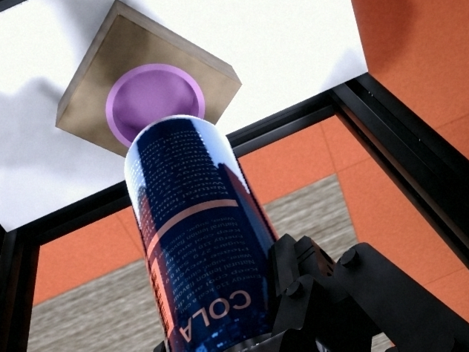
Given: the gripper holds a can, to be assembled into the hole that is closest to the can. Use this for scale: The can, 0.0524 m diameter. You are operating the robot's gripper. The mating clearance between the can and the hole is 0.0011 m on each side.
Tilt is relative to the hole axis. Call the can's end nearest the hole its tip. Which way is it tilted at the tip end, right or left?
left
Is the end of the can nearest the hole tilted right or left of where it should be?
left
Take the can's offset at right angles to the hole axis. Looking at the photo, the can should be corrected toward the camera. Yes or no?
No
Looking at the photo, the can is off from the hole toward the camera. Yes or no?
Yes
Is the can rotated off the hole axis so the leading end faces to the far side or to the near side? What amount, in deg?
6° to the near side
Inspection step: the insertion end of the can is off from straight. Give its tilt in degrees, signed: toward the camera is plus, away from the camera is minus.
6°
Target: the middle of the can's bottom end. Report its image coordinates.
(175, 155)
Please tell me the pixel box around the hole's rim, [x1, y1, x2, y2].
[112, 69, 198, 148]
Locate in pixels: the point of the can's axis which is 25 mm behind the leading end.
(186, 185)
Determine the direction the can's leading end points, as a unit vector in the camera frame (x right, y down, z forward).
[-0.29, -0.57, 0.77]
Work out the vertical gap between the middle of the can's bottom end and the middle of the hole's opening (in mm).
87.2
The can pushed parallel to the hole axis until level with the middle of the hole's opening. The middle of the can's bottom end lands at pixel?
(158, 87)
